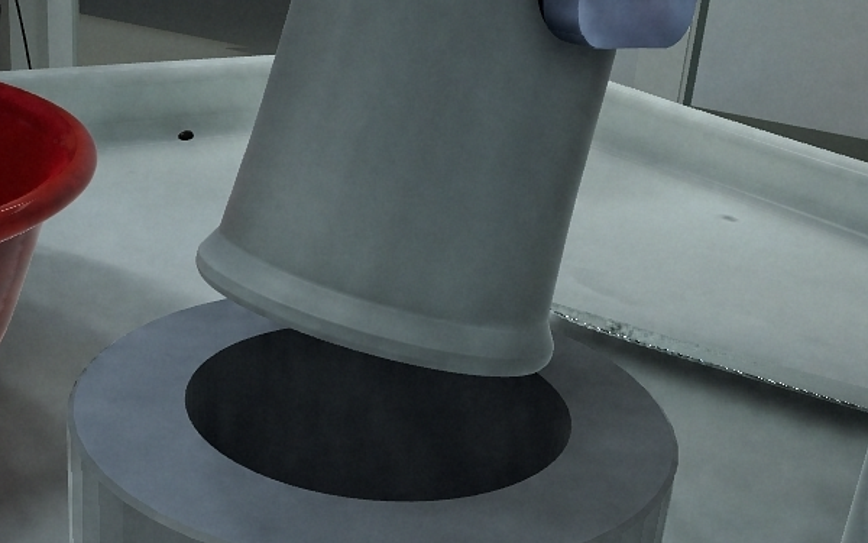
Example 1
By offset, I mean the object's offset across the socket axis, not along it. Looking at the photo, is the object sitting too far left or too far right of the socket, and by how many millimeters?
Too far left, 2 mm
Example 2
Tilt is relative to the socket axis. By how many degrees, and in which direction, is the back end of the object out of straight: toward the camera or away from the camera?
10°, away from the camera
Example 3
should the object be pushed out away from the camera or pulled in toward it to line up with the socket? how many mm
pulled in toward the camera, 3 mm
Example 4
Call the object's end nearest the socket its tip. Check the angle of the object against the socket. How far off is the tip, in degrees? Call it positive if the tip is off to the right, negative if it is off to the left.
-11°
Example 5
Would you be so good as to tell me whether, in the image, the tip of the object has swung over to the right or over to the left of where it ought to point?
It has swung 11° over to the left.
